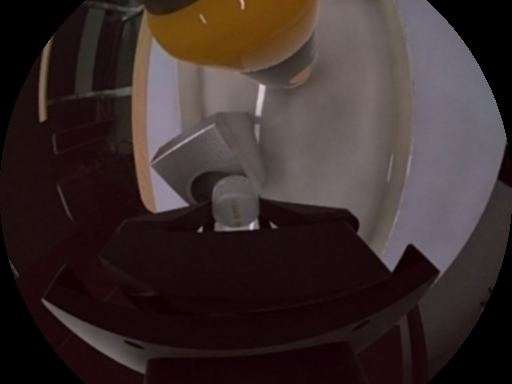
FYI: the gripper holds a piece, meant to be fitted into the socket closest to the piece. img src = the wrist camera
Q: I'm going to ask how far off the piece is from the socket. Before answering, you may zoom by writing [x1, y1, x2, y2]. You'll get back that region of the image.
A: [160, 100, 330, 270]
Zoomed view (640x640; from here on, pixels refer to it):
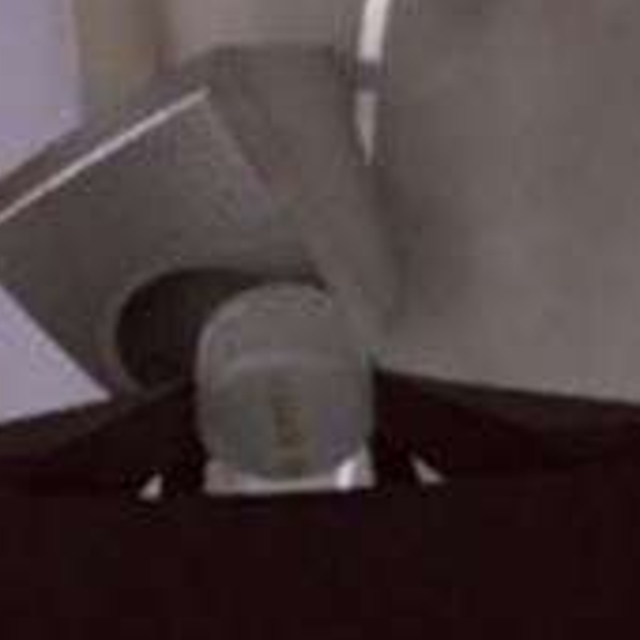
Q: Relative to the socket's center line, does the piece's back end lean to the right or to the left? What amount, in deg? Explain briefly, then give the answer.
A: Leading end at [282, 353]
10 mm back along its center line: [284, 389]
If it were straight, that would be at [285, 392]
The difference has a component of 1.2 px to the left
At about 5.72 px/mm, that's 1.2 / 5.72 = 0.2 mm
Its back end leans asin(0.2 / 10) = 1° that way, so its leading end points to the right
So: 1° left
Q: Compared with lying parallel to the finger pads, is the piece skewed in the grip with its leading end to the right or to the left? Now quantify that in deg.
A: 0°
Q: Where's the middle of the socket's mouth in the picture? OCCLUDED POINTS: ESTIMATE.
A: [209, 345]
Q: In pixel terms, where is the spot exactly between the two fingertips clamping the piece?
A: [284, 404]
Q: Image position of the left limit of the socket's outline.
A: [114, 346]
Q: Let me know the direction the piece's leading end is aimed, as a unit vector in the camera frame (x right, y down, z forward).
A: [-0.12, -0.62, 0.78]
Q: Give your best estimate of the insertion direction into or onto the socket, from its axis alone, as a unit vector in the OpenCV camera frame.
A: [-0.14, -0.67, 0.73]
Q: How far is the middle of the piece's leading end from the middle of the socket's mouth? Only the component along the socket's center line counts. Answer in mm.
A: 3.4 mm
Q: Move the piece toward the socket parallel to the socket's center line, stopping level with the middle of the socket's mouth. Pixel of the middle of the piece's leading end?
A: [281, 341]
